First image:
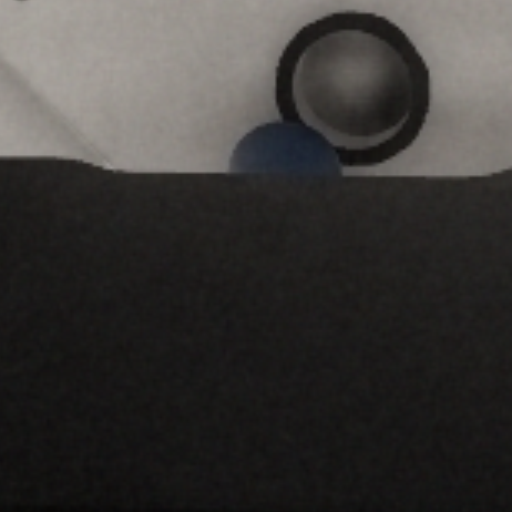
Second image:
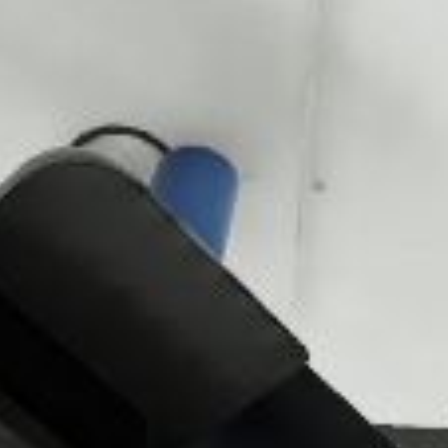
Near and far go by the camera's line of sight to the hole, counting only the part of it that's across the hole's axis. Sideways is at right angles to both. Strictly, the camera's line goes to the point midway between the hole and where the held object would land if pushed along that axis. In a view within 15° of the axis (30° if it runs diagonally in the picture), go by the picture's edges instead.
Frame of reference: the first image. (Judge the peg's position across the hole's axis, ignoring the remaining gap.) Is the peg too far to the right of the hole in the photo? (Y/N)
N

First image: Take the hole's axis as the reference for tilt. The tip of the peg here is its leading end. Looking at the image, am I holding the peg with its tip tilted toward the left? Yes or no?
Yes

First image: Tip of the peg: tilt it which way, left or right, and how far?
10° to the right

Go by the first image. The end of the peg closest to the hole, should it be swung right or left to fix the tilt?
It should be swung right.

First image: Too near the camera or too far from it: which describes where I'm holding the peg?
Too far from it.
